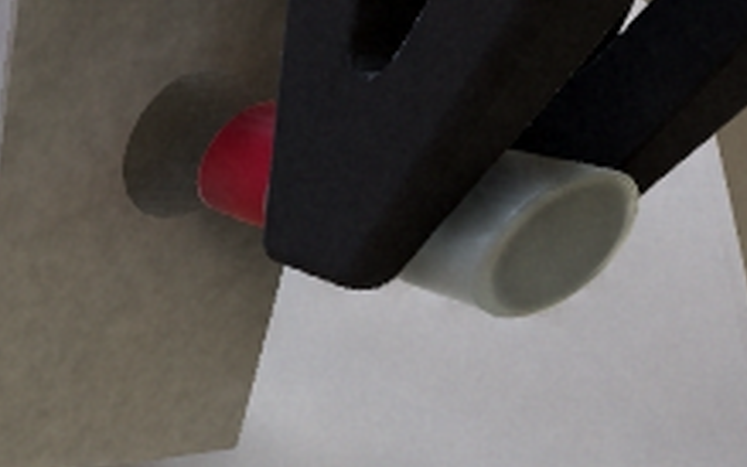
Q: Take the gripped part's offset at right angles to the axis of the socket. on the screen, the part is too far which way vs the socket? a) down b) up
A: a

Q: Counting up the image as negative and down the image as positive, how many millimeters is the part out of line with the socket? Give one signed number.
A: +1.2 mm

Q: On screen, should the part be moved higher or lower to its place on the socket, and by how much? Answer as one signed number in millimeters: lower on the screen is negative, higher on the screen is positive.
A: +1.2 mm

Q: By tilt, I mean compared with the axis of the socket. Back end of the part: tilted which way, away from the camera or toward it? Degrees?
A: Toward the camera, 2°

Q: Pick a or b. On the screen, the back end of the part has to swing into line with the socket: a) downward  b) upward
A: b

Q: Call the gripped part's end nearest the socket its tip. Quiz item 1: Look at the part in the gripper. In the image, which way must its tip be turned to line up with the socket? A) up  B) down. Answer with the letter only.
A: B

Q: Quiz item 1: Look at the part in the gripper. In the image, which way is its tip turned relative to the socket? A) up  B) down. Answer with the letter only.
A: A

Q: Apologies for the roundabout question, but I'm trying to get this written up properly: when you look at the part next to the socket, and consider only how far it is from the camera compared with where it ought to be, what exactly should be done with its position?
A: Move it closer to the camera

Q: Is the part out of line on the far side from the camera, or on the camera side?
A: On the far side from the camera, 6.0 mm.
